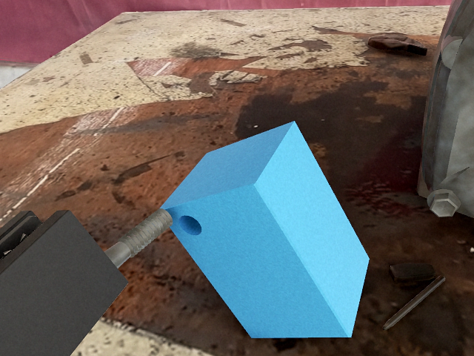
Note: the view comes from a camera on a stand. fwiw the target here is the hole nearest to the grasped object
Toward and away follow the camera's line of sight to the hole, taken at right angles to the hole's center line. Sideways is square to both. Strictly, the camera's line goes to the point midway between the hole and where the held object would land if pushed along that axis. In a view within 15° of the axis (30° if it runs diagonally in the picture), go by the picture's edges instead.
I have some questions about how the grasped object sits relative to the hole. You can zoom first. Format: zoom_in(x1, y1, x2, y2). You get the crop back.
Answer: zoom_in(100, 170, 240, 310)
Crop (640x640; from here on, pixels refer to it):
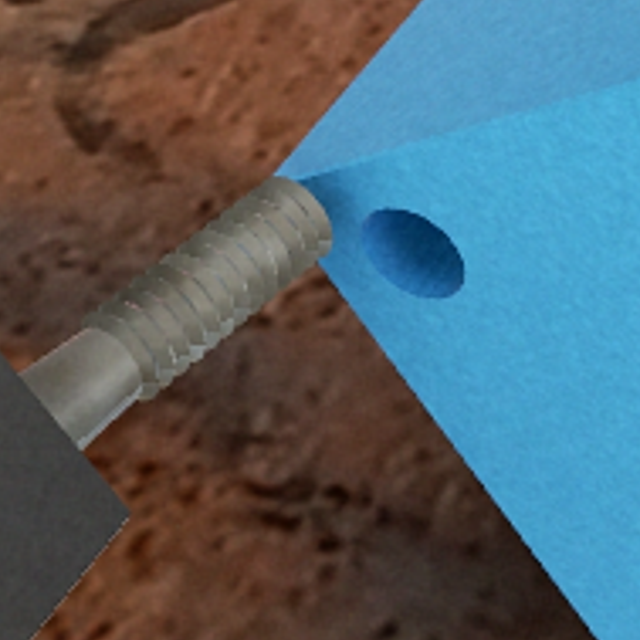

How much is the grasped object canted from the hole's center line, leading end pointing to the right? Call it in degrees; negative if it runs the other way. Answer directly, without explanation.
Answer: 11

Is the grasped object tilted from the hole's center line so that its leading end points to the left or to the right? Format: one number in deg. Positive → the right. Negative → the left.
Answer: 11

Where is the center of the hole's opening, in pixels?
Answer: (412, 254)

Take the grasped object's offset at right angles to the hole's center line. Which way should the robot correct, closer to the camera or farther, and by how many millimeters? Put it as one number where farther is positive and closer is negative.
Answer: +1.0 mm

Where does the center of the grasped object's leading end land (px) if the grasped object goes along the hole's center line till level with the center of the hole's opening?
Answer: (326, 179)

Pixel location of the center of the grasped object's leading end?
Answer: (295, 217)

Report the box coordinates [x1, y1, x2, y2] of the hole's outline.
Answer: [360, 208, 465, 299]

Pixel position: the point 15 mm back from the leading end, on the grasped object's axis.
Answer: (160, 324)

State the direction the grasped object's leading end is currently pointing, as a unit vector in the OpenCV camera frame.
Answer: [0.55, -0.46, 0.70]
